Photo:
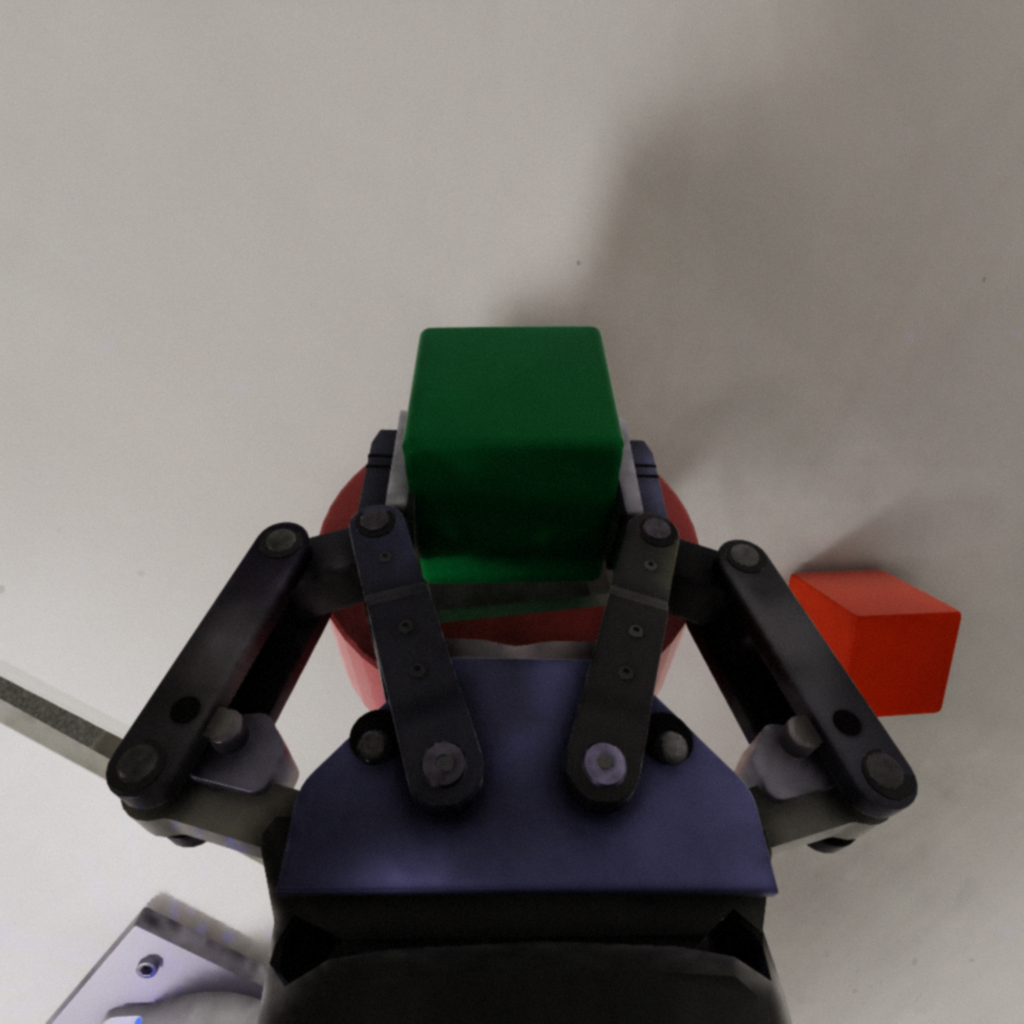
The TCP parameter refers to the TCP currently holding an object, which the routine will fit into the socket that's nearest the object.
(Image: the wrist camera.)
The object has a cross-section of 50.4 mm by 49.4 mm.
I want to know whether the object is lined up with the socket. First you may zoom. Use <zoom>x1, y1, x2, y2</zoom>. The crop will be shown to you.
<zoom>310, 380, 720, 790</zoom>
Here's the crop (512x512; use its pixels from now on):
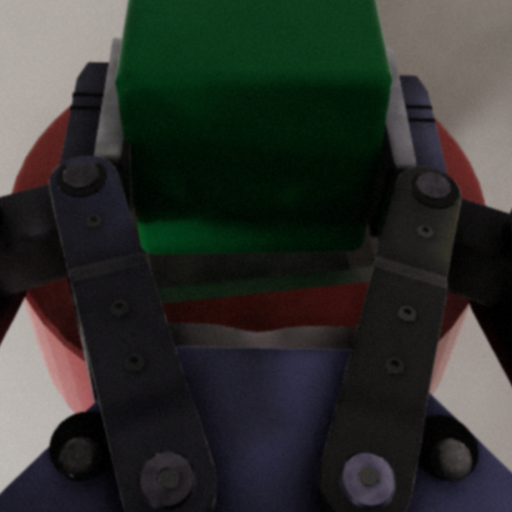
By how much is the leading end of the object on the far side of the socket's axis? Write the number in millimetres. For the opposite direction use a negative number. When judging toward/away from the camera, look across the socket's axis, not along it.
4
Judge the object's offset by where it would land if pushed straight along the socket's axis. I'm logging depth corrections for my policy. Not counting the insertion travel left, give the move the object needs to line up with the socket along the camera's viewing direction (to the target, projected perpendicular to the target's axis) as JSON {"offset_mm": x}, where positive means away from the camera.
{"offset_mm": -4}
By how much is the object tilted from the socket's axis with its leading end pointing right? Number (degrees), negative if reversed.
1
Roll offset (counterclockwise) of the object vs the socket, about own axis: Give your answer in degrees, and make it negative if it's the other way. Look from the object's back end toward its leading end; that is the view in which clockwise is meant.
-7
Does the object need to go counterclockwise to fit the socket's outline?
Yes
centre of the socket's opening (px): (248, 190)
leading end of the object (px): (251, 173)
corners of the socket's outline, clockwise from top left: (138, 125), (330, 110), (378, 266), (147, 289)
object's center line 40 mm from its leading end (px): (251, 39)
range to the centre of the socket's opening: 18.9 cm
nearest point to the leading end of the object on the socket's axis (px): (248, 187)
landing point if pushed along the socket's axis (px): (251, 177)
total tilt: 1°
